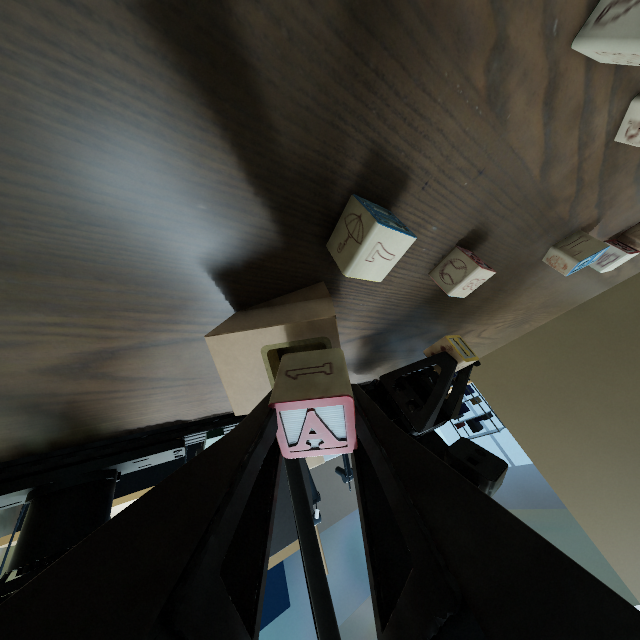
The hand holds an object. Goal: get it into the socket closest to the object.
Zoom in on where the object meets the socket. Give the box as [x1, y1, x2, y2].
[210, 300, 370, 460]
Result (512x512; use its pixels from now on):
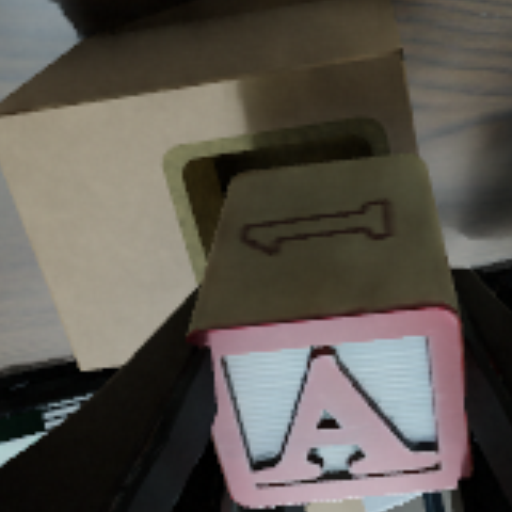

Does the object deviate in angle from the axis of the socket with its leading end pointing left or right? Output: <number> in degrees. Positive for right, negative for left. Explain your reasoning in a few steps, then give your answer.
Leading end at (338, 242)
30 mm back along its center line: (337, 414)
If it were straight, that would be at (333, 400)
The difference has a component of 5.4 px right
At about 8.81 px/mm, that's 5.4 / 8.81 = 0.6 mm
Its back end leans asin(0.6 / 30) = 1° that way, so its leading end points left
Final answer: -1

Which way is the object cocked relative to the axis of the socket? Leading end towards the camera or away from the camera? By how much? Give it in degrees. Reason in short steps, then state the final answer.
Leading end at (338, 242)
30 mm back along its center line: (337, 414)
If it were straight, that would be at (333, 400)
The difference has a component of 14.5 px away from the camera
At about 6.77 px/mm, that's 14.5 / 6.77 = 2.1 mm
Its back end leans asin(2.1 / 30) = 4° that way, so its leading end points towards the camera
Final answer: Towards, 4°

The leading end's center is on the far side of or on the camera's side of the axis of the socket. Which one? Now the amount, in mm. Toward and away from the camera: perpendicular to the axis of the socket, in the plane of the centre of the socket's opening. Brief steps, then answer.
Leading end at (338, 242), socket at (291, 229)
Gap along the axis ≈ 9.8 mm
Pushed straight in, it lands at (339, 208)
Its miss has a component of 25.0 px towards the camera
Scale that way ≈ 5.01 px/mm
Offset = 25.0 / 5.01 = 5.0 mm
Final answer: Camera's side, 5.0 mm

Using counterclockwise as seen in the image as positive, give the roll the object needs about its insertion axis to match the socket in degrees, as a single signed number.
2

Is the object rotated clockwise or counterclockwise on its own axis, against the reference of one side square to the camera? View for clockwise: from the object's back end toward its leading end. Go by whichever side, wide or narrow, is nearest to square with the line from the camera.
Counterclockwise

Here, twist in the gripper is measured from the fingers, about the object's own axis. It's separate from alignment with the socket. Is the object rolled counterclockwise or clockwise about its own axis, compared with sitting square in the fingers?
Counterclockwise

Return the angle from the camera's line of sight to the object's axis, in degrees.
39°

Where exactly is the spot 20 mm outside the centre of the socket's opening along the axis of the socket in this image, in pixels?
(279, 309)

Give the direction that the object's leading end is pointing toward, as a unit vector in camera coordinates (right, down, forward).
[-0.01, -0.40, 0.92]
